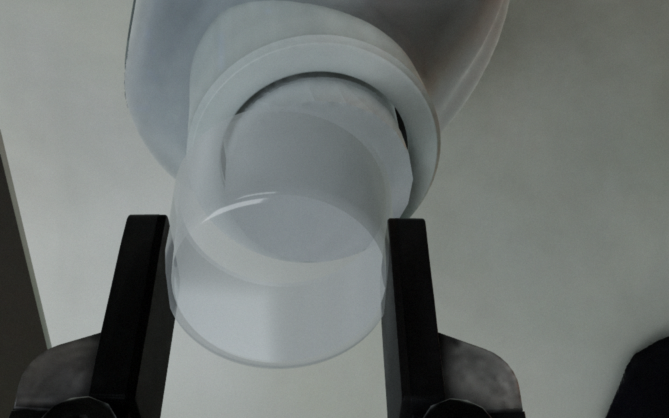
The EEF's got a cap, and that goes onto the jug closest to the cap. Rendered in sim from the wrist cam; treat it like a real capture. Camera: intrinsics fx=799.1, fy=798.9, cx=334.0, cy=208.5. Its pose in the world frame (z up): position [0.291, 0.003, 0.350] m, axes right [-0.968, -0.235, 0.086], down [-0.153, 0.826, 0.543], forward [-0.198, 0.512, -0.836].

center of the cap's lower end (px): (282, 202)
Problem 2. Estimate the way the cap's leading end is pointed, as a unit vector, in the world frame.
[-0.05, -0.07, -1.00]
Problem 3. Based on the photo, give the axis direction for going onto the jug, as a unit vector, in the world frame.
[0.00, 0.00, -1.00]
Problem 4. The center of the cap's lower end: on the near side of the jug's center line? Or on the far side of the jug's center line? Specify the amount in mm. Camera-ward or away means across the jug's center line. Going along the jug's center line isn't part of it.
far side, 0.8 mm
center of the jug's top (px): (319, 187)
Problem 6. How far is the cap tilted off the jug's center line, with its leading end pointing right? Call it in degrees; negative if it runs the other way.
4
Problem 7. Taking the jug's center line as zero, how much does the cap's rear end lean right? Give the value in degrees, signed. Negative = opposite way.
-4
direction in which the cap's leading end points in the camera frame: [-0.02, -0.59, 0.81]
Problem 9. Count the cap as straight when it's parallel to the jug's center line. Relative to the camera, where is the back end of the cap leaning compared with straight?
Away from the camera
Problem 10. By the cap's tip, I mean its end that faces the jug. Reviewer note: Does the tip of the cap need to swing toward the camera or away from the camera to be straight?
The tip needs to swing 3° away from the camera.
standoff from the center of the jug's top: 3.5 mm
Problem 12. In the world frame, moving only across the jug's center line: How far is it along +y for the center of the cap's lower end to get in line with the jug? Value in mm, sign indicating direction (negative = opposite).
-3.2
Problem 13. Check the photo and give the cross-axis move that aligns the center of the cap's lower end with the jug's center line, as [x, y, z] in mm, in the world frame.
[-7.5, -3.2, 0.0]
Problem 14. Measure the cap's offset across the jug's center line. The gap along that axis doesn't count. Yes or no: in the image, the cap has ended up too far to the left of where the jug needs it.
Yes
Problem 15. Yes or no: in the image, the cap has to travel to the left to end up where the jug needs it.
No
